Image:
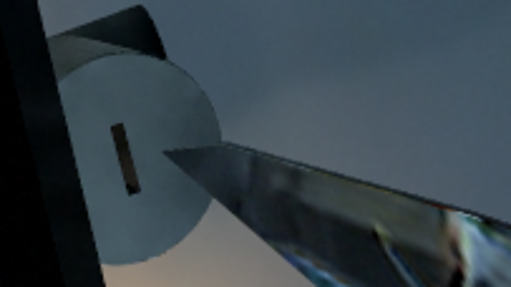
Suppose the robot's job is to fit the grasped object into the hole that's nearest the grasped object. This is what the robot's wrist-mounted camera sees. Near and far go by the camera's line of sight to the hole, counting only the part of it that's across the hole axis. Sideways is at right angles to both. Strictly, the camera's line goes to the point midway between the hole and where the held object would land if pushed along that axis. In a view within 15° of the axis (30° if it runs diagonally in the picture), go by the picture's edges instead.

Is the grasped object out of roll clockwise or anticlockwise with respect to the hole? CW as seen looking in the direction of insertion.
Clockwise

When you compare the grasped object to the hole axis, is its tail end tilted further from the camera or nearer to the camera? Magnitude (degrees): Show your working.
If it were straight, the grasped object would be seen about 23° from end-on
It's seen about 33° from end-on
Its tail end leans 33 - 23 = 10° further from the camera, so its leading end points nearer to the camera
So: Further, 10 degrees

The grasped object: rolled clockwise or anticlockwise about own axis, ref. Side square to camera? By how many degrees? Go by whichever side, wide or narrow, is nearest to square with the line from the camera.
Anticlockwise, 26 degrees

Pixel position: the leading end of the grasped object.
[164, 150]

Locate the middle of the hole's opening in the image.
[125, 159]

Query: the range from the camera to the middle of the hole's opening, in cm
21.9 cm

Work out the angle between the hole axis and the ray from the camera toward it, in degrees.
22 degrees

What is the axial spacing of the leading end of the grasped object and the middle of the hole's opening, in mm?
4.8 mm

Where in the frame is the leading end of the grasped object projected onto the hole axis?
[136, 164]

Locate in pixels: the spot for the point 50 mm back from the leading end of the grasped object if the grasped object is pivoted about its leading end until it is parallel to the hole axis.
[322, 215]

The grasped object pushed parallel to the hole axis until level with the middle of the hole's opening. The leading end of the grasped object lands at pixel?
[152, 145]
